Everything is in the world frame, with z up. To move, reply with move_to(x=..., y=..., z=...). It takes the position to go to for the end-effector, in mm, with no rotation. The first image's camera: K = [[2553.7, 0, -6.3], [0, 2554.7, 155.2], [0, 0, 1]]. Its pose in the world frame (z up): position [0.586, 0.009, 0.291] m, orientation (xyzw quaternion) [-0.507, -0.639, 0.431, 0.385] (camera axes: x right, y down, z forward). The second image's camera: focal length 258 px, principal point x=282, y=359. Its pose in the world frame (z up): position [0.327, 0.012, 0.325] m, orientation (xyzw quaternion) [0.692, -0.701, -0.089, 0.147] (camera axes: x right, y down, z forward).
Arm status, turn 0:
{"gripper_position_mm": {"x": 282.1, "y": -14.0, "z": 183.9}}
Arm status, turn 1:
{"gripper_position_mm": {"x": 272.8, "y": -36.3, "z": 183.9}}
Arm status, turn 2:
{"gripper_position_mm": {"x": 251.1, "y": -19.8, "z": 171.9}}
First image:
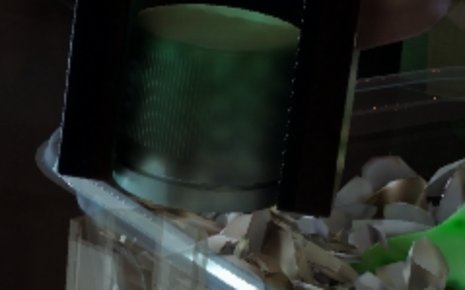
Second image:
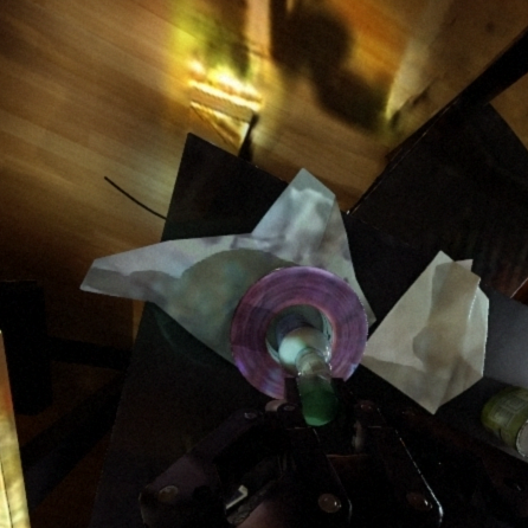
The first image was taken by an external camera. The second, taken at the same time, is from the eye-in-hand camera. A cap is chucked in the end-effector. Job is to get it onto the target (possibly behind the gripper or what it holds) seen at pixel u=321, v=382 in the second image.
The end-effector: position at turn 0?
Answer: {"x": 282.1, "y": -14.0, "z": 183.9}
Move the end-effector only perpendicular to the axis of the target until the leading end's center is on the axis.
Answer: move_to(x=253.5, y=-27.7, z=171.9)
